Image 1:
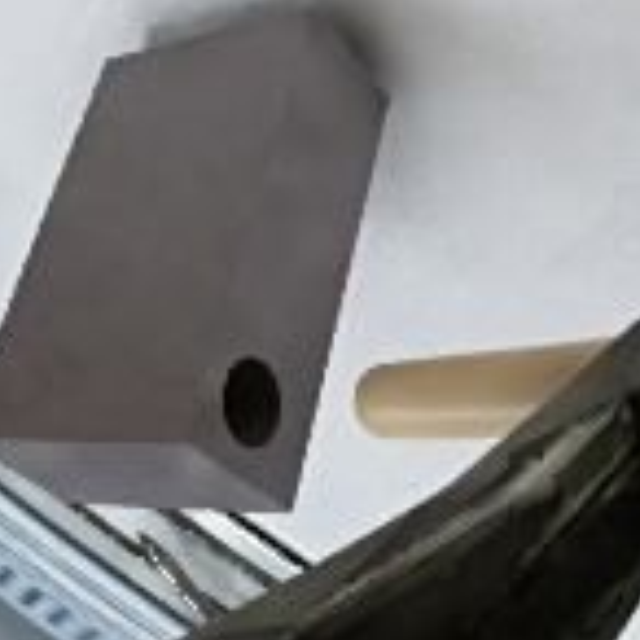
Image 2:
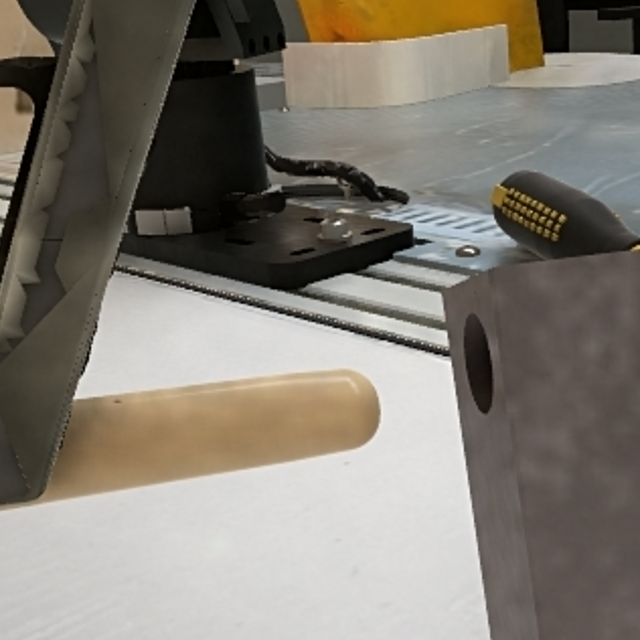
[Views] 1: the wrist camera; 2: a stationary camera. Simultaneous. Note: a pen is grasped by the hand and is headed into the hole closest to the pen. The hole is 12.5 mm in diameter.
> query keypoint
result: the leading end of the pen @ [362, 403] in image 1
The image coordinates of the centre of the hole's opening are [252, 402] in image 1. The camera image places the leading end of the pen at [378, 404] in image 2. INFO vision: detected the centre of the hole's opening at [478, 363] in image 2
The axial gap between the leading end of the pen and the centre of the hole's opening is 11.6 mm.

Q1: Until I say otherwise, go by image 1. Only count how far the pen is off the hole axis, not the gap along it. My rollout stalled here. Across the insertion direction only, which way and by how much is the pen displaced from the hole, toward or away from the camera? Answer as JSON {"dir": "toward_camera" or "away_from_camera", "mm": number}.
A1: {"dir": "away_from_camera", "mm": 8.8}
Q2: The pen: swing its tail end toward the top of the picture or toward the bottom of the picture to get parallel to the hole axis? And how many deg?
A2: 0 deg
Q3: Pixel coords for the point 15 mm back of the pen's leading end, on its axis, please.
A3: [461, 396]
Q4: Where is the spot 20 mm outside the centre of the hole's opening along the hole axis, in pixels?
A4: [380, 397]
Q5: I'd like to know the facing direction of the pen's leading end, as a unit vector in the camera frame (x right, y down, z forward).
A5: [-0.85, 0.21, 0.48]
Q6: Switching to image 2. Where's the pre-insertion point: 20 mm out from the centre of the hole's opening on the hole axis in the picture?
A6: [315, 386]
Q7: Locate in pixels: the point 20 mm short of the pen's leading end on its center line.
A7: [218, 428]
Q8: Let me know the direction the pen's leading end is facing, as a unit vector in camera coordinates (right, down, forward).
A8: [0.96, -0.15, 0.24]
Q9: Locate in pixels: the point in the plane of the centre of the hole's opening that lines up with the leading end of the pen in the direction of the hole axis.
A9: [465, 392]
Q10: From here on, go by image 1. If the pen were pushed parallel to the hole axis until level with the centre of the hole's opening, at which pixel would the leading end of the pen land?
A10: [291, 406]
